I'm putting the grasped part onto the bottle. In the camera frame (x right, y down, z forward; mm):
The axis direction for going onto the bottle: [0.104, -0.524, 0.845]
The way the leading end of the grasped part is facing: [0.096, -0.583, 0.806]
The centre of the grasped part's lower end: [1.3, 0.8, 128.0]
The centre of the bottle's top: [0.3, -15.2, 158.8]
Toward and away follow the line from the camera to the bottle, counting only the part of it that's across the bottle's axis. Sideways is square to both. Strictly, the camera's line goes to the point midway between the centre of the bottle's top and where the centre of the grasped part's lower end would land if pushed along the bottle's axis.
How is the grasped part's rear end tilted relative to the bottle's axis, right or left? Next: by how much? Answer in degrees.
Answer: 1° right

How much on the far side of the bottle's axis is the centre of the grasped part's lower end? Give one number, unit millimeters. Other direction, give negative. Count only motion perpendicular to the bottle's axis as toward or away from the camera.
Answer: -3.4

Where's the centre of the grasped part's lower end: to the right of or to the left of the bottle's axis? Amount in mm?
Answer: 4.1 mm right

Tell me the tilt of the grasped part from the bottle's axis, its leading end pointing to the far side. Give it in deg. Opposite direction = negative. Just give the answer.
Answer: -4
